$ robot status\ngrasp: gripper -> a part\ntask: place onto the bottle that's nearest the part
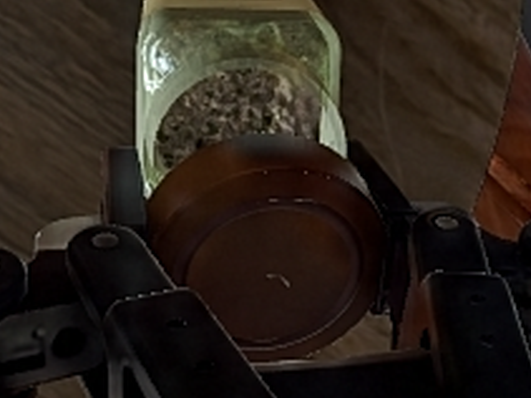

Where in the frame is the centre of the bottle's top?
[245, 157]
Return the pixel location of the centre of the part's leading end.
[257, 238]
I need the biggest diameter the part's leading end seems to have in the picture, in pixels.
239
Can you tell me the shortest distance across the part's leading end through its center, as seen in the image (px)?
191
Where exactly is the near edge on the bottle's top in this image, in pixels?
[226, 59]
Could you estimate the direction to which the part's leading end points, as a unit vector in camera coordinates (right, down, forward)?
[-0.05, -0.44, 0.90]
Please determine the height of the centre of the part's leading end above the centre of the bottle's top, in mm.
7.3
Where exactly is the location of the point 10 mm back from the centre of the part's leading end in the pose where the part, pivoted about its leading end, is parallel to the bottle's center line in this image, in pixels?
[262, 265]
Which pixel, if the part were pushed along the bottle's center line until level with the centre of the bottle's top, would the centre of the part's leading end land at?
[254, 220]
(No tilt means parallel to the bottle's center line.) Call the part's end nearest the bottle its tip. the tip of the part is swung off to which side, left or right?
left
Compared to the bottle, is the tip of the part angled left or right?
Left.
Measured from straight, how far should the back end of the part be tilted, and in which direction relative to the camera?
8°, toward the camera
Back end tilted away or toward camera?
away
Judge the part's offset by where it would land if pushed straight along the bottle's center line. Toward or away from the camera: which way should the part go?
Toward the camera
